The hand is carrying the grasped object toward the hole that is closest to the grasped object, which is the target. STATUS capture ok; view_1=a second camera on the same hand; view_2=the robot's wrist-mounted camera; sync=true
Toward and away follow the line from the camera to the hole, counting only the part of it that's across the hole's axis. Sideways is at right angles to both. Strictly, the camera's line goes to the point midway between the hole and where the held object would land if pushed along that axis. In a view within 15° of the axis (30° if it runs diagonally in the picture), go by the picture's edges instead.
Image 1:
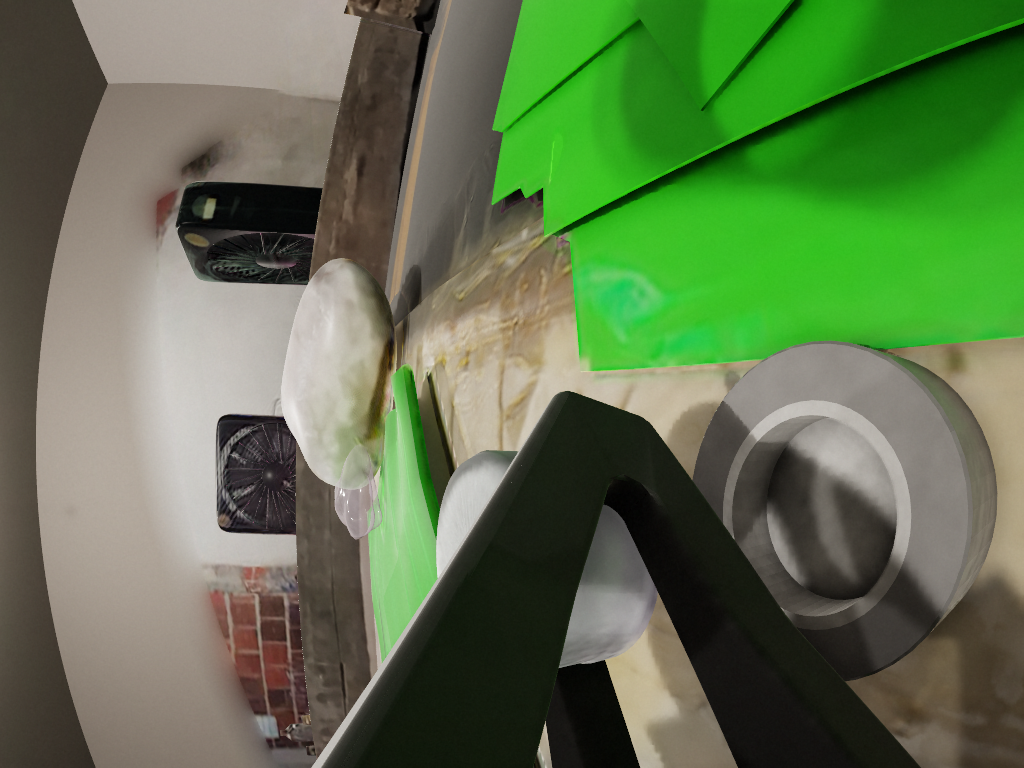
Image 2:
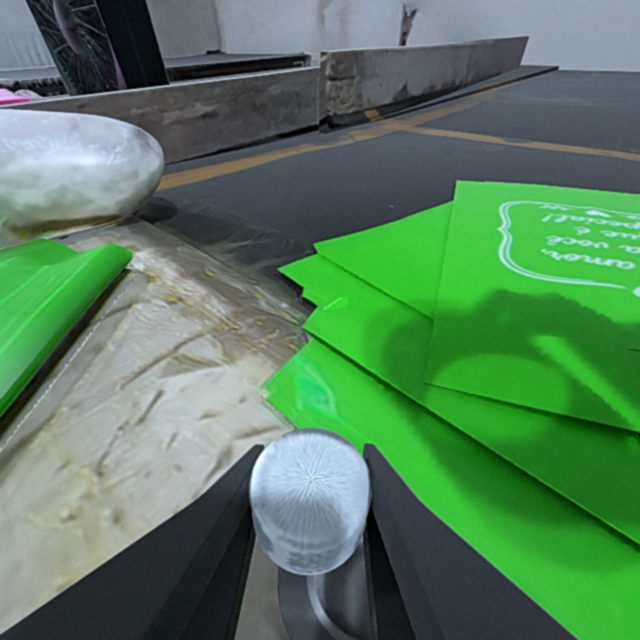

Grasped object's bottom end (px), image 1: [585, 556]
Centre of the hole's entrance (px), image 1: [806, 517]
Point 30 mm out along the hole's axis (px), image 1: [672, 546]
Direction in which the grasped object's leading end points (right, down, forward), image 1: [0.89, 0.09, 0.45]
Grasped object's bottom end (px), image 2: [309, 507]
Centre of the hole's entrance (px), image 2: [364, 572]
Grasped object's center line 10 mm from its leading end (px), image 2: [310, 492]
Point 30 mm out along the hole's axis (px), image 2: [369, 538]
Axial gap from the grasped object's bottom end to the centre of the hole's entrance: 31.4 mm
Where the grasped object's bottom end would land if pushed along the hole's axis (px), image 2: [314, 546]
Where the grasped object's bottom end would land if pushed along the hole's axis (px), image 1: [727, 532]
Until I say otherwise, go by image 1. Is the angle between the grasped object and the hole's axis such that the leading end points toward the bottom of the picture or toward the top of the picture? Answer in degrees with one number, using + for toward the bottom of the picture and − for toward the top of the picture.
1
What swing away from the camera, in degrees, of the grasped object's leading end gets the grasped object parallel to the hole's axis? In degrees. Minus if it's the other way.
-4
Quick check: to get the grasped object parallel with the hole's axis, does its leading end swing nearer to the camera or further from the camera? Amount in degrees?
4° nearer
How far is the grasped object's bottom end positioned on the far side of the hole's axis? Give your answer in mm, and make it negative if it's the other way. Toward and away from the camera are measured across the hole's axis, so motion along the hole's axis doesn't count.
17.8
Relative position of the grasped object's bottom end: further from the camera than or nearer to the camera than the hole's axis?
Further
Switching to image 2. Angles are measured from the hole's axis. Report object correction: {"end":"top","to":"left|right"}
{"end":"top","to":"left"}
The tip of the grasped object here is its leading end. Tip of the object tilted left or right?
Left
